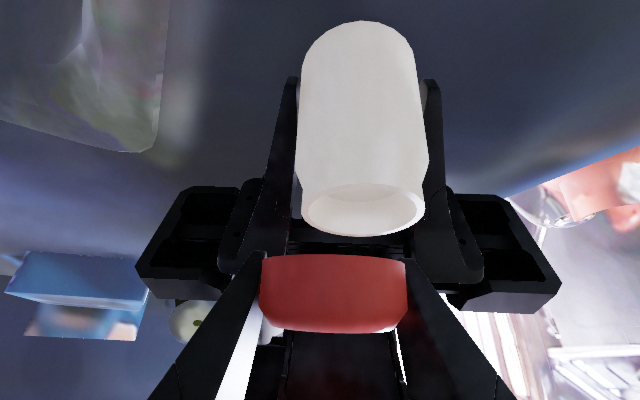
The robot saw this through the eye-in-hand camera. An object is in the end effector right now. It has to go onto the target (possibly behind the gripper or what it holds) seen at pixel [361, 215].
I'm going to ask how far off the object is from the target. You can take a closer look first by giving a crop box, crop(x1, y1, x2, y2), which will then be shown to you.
crop(220, 110, 470, 360)
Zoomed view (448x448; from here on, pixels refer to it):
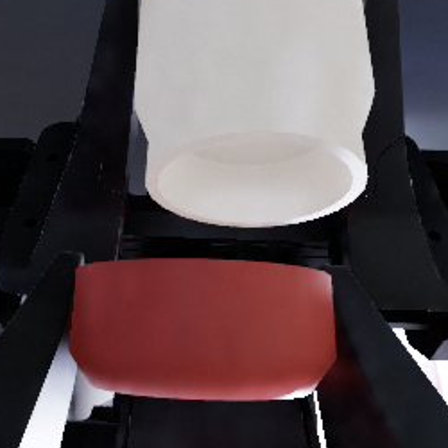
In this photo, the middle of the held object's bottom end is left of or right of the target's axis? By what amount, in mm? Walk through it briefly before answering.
Leading end at (201, 276), target at (253, 188)
Gap along the axis ≈ 10.9 mm
Pushed straight on, it lands at (202, 216)
Its miss has a component of 50.2 px left
Scale that way ≈ 5.98 px/mm
Offset = 50.2 / 5.98 = 8.4 mm
Answer: 8.4 mm left
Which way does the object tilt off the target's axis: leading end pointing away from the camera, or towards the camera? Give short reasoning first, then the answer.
If it were straight, the object would be seen about 75° from end-on
It's seen about 84° from end-on
Its rear end leans 84 - 75 = 9° away from the camera, so its leading end points towards the camera
Answer: Towards
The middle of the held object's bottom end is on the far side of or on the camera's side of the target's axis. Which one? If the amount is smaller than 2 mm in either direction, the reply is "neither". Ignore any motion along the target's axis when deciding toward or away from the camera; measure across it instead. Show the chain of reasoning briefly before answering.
Leading end at (201, 276), target at (253, 188)
Gap along the axis ≈ 10.9 mm
Pushed straight on, it lands at (202, 216)
Its miss has a component of 27.7 px away from the camera
Scale that way ≈ 2.38 px/mm
Offset = 27.7 / 2.38 = 11.6 mm
Answer: Far side
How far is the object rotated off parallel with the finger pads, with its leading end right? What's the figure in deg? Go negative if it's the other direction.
-1
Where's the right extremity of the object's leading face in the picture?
(328, 279)
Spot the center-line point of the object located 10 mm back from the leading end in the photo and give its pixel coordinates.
(200, 339)
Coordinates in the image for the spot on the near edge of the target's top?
(259, 131)
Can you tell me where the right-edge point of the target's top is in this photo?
(365, 188)
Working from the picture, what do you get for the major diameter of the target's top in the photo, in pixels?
223
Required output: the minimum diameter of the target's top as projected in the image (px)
94
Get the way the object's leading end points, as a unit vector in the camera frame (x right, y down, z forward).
[0.03, -0.94, 0.33]
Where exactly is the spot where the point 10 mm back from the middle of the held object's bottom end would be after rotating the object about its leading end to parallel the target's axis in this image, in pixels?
(200, 338)
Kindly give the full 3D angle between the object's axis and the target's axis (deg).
9
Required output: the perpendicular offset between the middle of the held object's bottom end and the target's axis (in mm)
14.4
